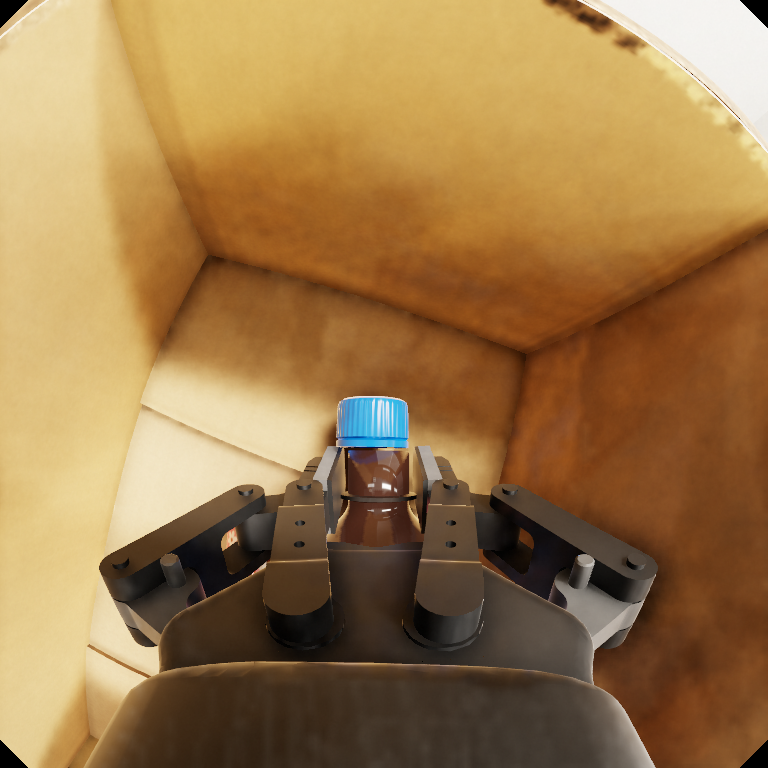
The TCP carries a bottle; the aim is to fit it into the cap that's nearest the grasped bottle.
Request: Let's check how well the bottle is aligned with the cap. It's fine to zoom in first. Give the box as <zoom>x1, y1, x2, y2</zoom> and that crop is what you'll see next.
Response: <zoom>310, 420, 470, 580</zoom>
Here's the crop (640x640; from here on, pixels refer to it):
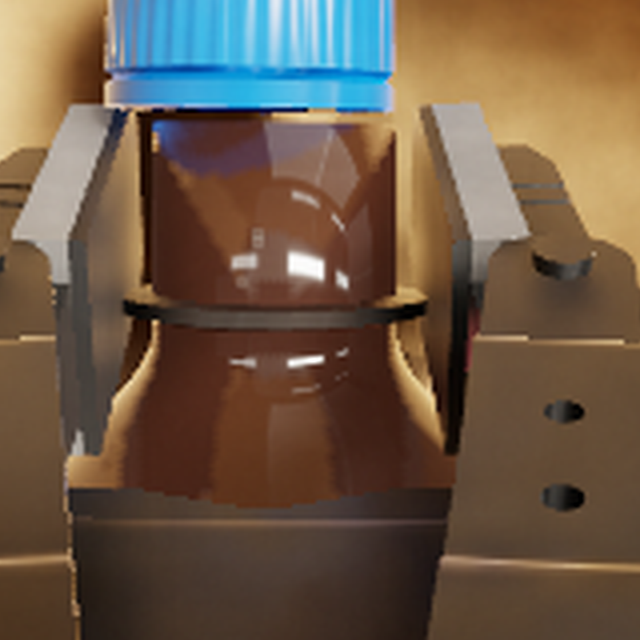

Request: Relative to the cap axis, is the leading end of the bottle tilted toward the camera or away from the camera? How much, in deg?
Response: 0°
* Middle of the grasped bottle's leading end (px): (275, 123)
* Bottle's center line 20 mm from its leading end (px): (274, 314)
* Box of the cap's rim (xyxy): [126, 106, 374, 113]
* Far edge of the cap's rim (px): (250, 113)
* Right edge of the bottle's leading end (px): (396, 123)
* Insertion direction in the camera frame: [0.01, -0.98, 0.20]
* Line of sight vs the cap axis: 89°
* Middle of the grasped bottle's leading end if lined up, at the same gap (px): (248, 123)
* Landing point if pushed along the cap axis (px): (275, 110)
